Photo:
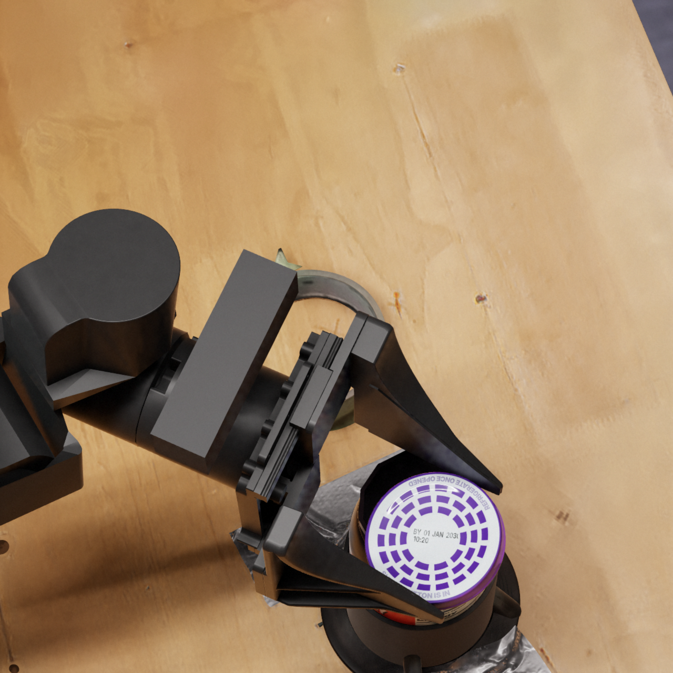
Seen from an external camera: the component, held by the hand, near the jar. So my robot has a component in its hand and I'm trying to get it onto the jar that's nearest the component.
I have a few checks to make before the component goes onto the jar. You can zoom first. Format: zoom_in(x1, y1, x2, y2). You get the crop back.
zoom_in(220, 303, 590, 673)
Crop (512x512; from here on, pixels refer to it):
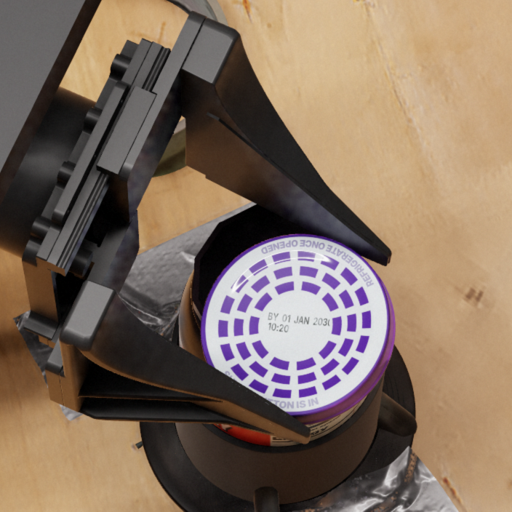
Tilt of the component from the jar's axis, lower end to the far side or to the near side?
far side
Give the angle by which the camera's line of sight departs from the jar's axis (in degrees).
22°
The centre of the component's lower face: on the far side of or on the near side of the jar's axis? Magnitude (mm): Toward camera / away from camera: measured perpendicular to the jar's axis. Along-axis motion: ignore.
near side, 22.8 mm
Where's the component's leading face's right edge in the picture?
(396, 326)
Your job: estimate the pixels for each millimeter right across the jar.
2.9
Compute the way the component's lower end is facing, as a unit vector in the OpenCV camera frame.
[0.21, 0.40, 0.89]
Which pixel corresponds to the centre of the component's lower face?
(299, 332)
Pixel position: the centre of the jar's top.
(277, 281)
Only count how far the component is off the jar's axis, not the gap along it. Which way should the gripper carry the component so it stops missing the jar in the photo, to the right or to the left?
It should carry it to the left.
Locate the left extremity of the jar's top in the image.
(190, 281)
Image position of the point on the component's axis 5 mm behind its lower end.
(296, 327)
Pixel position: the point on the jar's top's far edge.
(277, 201)
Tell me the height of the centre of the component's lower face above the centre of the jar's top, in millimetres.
10.7 mm
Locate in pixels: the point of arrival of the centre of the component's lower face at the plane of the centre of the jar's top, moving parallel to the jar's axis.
(299, 343)
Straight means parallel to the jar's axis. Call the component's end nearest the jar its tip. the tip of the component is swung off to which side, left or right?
right
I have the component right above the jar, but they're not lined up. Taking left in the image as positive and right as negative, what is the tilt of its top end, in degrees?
10°
